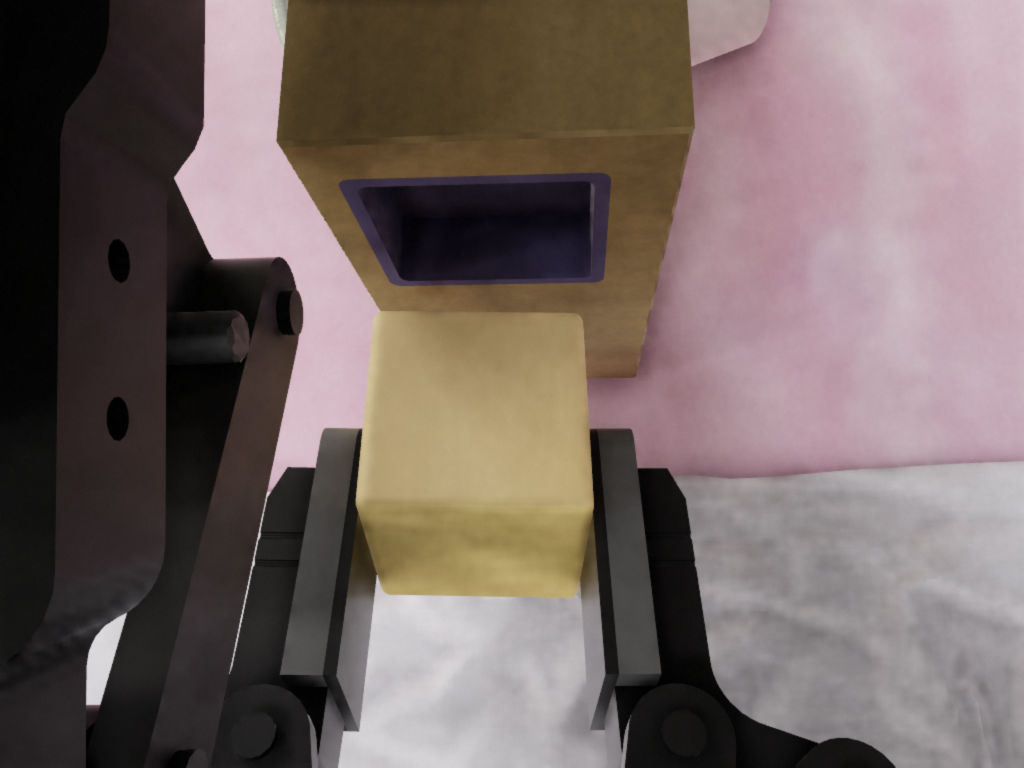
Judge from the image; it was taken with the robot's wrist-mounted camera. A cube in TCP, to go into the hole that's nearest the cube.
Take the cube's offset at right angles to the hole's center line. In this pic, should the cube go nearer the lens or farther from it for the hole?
Nearer
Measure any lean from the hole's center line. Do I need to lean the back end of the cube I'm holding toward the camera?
No.
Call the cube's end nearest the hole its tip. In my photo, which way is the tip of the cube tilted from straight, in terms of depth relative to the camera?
Away from the camera
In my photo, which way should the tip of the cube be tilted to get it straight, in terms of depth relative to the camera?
Toward the camera
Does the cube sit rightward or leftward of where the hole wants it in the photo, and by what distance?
Leftward, 1 mm
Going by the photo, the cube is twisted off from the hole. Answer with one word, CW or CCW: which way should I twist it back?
CCW
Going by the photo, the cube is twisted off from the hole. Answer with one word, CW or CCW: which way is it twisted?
CW
